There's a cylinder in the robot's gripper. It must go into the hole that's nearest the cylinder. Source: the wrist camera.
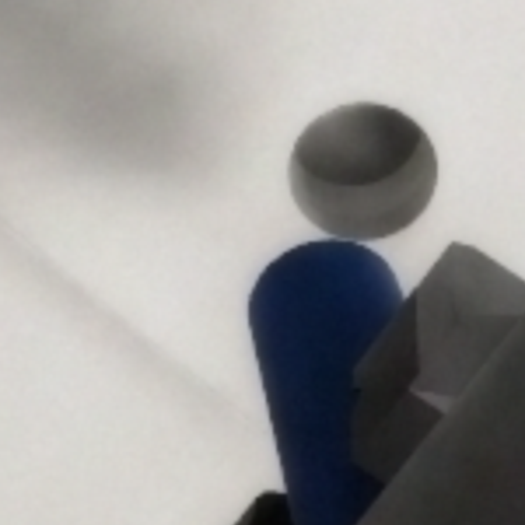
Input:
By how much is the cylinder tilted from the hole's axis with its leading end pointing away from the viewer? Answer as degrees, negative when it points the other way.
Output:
-6
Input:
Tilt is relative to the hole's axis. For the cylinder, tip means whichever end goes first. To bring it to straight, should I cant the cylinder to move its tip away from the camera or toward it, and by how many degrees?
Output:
Tip away from the camera, 6°
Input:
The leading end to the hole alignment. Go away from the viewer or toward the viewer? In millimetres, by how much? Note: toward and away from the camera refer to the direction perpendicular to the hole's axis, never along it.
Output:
3.5 mm toward
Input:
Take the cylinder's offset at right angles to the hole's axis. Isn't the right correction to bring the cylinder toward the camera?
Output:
Yes
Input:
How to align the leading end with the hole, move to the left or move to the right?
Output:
Right
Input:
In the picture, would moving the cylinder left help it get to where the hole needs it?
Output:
No
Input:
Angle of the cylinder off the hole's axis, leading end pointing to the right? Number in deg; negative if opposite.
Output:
-6
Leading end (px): (323, 303)
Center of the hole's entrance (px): (362, 172)
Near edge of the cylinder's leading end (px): (314, 237)
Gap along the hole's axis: 21.0 mm
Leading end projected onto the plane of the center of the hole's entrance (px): (312, 207)
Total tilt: 8 degrees
